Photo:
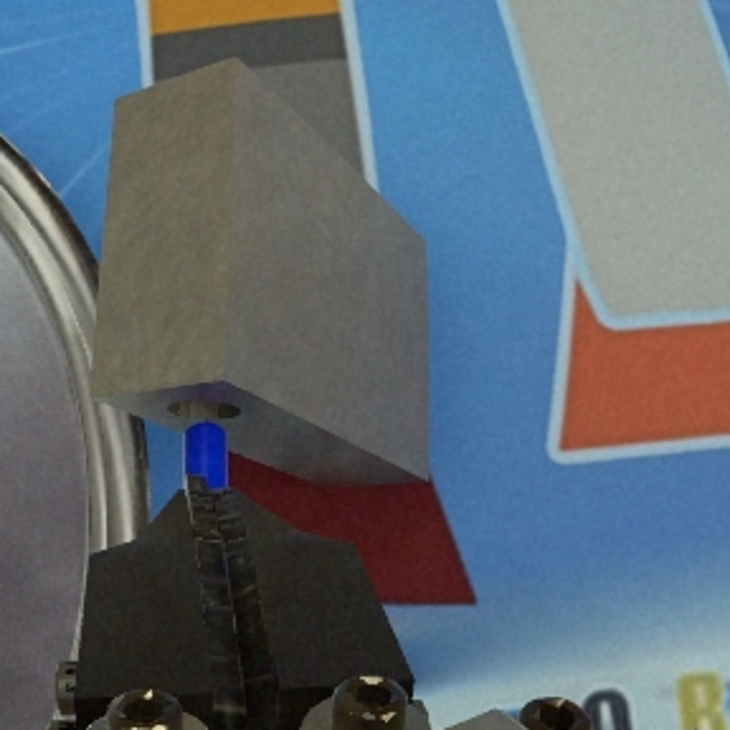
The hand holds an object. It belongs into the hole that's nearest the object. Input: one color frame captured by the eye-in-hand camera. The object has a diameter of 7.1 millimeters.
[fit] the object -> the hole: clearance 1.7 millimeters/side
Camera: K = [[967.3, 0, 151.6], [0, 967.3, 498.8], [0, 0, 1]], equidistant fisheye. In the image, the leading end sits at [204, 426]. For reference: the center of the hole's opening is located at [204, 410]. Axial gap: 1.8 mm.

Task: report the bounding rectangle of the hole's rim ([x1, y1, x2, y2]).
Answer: [167, 400, 241, 419]

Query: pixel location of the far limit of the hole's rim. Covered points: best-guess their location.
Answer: [203, 419]

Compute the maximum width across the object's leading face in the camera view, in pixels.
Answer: 42

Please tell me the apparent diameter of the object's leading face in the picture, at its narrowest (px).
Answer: 17

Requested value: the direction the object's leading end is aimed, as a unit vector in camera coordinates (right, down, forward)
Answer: [0.01, -0.94, 0.33]

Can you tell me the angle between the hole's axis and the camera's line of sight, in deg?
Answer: 75

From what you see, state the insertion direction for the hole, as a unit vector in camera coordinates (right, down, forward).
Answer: [0.06, -0.99, 0.16]

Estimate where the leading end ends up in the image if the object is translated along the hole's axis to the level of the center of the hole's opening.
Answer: [205, 414]

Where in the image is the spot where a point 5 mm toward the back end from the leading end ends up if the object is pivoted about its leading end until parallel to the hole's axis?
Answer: [202, 460]

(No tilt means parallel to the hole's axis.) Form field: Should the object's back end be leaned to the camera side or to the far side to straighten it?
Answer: The back end should be leaned 10° to the far side.

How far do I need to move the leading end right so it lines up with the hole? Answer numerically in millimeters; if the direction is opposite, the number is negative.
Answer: -0.2

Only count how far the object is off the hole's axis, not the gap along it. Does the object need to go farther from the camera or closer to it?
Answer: Closer to the camera, by 2.2 mm.

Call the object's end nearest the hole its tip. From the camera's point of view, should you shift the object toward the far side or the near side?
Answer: The near side
